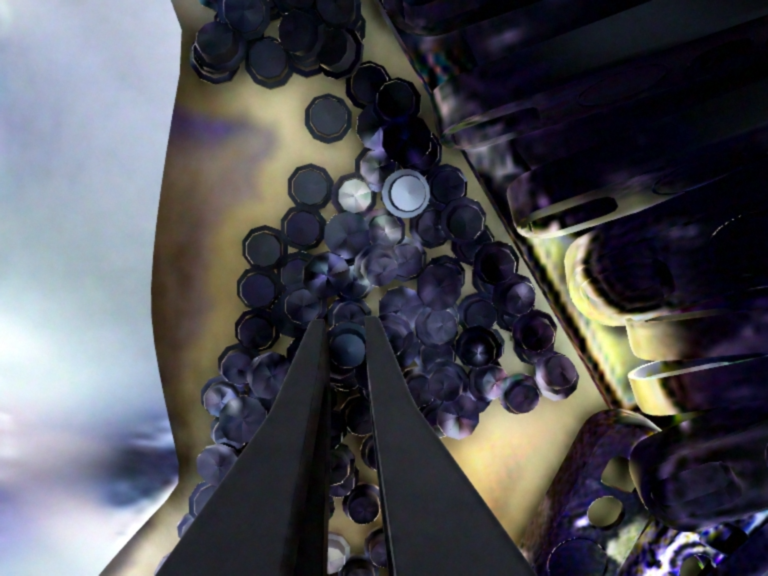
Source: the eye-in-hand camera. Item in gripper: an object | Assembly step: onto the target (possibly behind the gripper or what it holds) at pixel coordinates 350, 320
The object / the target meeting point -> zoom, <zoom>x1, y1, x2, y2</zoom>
<zoom>290, 270, 410, 390</zoom>
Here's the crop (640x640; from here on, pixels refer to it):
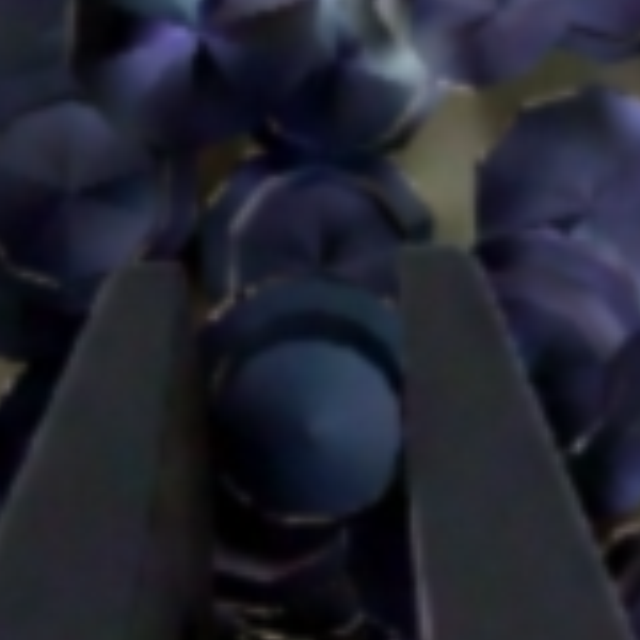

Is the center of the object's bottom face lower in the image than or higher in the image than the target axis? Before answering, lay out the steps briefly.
Leading end at (310, 396), target at (321, 269)
Gap along the axis ≈ 7.8 mm
Pushed straight on, it lands at (304, 356)
Its miss has a component of 86.1 px toward the bottom of the picture
Scale that way ≈ 18.33 px/mm
Offset = 86.1 / 18.33 = 4.7 mm
Final answer: Lower

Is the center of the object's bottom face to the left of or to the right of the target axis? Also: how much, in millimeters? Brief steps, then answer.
Leading end at (310, 396), target at (321, 269)
Gap along the axis ≈ 7.8 mm
Pushed straight on, it lands at (304, 356)
Its miss has a component of 17.6 px to the left
Scale that way ≈ 18.89 px/mm
Offset = 17.6 / 18.89 = 0.9 mm
Final answer: 0.9 mm left
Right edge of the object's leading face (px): (441, 395)
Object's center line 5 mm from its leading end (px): (308, 430)
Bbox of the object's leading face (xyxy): [180, 273, 439, 518]
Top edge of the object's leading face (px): (308, 270)
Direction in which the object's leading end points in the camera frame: [-0.05, -0.22, 0.97]
